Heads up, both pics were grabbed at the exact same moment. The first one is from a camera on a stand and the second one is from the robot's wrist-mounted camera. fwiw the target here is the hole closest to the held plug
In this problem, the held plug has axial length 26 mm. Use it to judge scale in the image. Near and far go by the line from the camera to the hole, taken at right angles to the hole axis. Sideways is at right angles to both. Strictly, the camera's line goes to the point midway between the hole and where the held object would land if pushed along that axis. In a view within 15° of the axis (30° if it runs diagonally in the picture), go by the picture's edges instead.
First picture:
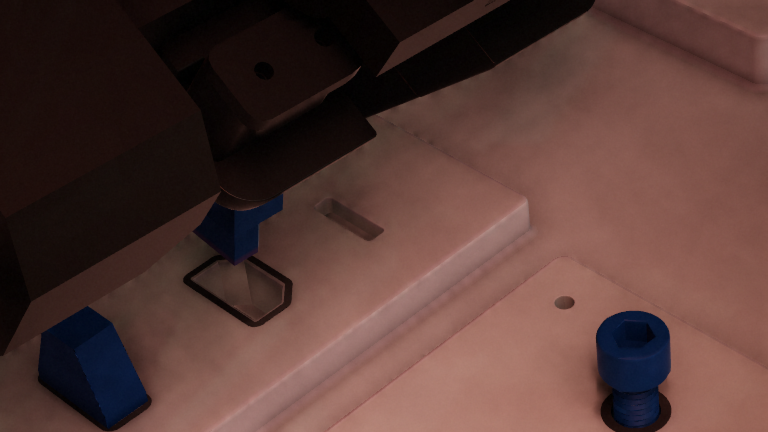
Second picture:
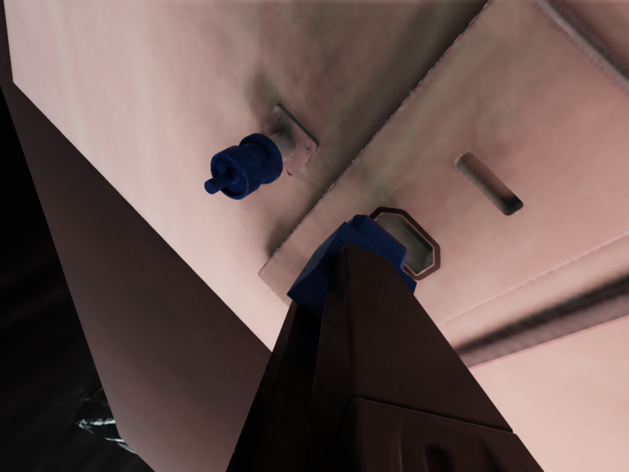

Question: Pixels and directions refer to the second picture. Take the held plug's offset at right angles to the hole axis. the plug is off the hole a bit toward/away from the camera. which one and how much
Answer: toward, 2 mm

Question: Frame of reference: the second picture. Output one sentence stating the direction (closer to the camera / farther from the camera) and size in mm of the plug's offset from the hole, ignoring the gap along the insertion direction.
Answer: The plug is 2 mm closer to the camera.

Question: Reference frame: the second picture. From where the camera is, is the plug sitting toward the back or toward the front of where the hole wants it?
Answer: front

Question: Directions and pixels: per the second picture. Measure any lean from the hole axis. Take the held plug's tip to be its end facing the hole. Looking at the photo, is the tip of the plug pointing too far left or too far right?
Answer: It's pointing too far left.

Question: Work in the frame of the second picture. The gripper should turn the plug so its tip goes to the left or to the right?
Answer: So the tip goes to the right.

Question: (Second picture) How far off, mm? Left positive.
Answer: 6 mm
